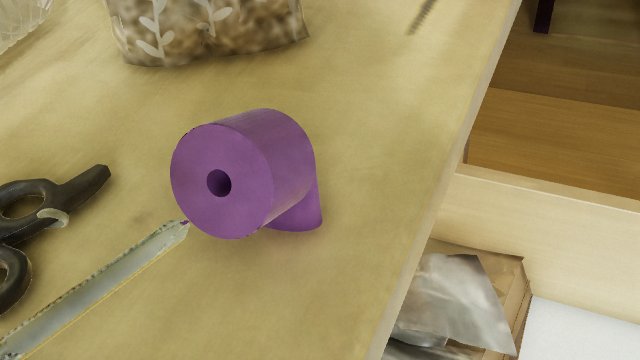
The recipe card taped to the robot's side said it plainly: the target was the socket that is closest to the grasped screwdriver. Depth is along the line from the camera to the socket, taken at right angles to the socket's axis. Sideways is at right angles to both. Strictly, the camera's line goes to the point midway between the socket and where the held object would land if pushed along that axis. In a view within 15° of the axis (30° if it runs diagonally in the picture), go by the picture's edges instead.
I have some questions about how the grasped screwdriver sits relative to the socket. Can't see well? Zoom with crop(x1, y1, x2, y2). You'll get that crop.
crop(100, 140, 310, 350)
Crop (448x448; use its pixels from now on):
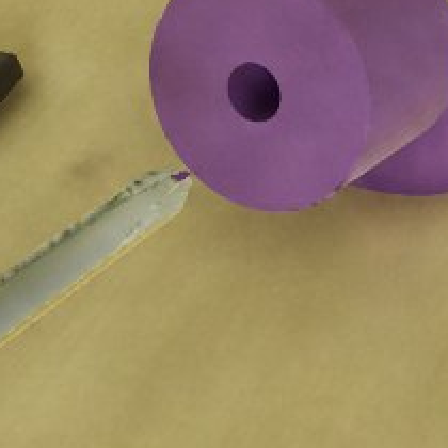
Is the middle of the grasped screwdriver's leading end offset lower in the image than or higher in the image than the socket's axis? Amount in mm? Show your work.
Leading end at [185, 176], socket at [253, 92]
Gap along the axis ≈ 19.5 mm
Pushed straight in, it lands at [271, 129]
Its miss has a component of 40.8 px down in the image
Scale that way ≈ 7.52 px/mm
Offset = 40.8 / 7.52 = 5.4 mm
Answer: lower, 5.4 mm
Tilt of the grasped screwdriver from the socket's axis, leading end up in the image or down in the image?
up
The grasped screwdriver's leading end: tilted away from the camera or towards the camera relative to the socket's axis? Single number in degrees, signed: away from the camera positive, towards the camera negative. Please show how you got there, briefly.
If it were straight, the grasped screwdriver would be seen about 41° from end-on
It's seen about 53° from end-on
Its back end leans 53 - 41 = 12° away from the camera, so its leading end points towards the camera
Answer: -12
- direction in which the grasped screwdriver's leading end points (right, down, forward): [0.49, -0.43, 0.76]
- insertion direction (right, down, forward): [0.39, -0.26, 0.89]
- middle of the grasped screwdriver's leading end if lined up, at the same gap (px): [165, 135]
